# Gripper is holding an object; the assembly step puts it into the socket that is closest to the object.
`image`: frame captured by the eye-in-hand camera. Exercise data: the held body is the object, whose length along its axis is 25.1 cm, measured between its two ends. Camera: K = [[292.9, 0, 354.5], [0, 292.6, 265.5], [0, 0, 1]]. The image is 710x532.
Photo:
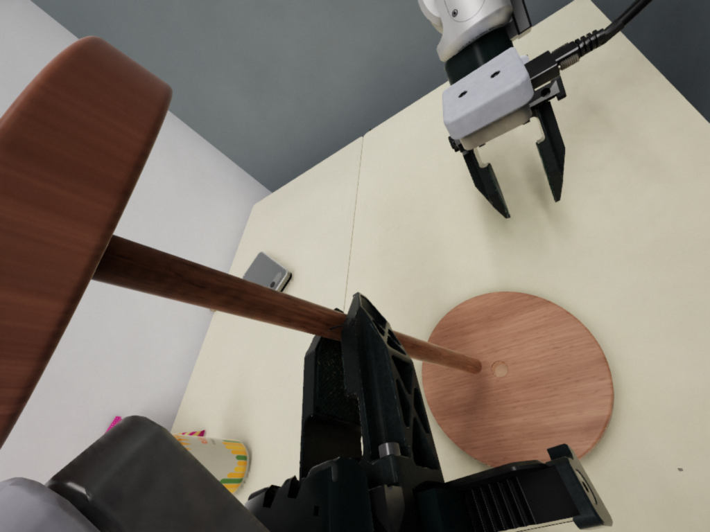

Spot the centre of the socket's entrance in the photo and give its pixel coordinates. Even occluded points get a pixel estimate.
(499, 369)

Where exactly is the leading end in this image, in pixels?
(474, 366)

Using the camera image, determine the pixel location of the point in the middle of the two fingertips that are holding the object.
(348, 303)

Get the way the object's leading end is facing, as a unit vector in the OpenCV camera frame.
[0.66, 0.34, 0.67]

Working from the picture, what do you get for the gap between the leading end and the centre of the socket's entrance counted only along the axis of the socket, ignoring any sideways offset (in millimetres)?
35.7

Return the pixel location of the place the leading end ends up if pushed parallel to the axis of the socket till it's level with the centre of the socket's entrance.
(488, 376)

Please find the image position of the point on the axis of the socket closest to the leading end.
(486, 357)

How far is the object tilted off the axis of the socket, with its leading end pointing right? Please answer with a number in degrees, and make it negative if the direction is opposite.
5

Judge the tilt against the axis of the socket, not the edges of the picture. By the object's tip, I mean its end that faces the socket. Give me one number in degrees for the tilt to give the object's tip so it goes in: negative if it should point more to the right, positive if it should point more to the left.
+5°

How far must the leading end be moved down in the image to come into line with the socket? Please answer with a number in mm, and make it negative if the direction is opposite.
-4.4

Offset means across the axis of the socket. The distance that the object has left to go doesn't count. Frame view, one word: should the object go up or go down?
up

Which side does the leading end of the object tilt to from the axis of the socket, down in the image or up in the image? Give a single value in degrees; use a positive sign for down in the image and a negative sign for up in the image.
-7

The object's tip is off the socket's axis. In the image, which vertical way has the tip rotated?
Up

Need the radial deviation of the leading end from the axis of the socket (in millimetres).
11.0
